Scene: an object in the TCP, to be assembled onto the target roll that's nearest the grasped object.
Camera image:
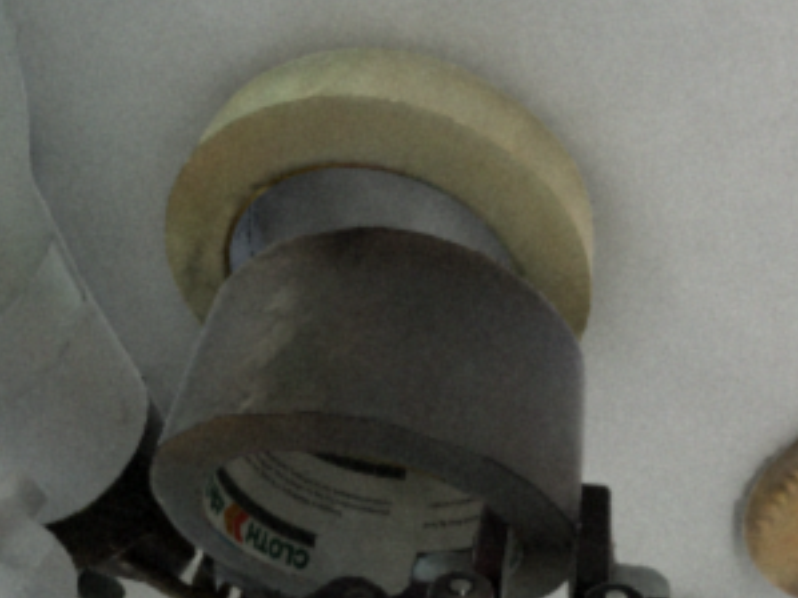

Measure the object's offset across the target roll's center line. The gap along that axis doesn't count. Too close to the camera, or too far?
Too far.
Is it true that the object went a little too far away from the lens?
Yes
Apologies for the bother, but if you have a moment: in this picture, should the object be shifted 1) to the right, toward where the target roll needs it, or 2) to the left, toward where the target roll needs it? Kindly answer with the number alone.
2
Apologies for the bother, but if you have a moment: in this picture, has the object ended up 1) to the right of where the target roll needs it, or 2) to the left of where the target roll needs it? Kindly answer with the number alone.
1
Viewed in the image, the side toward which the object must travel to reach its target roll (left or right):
Left
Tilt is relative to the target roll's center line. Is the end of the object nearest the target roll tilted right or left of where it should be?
left
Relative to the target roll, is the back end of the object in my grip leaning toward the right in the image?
Yes
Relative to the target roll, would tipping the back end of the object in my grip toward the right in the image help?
No
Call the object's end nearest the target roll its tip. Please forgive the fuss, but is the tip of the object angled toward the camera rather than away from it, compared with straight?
Yes
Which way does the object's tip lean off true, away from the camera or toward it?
Toward
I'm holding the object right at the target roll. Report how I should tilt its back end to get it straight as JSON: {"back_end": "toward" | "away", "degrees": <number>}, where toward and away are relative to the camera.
{"back_end": "toward", "degrees": 3}
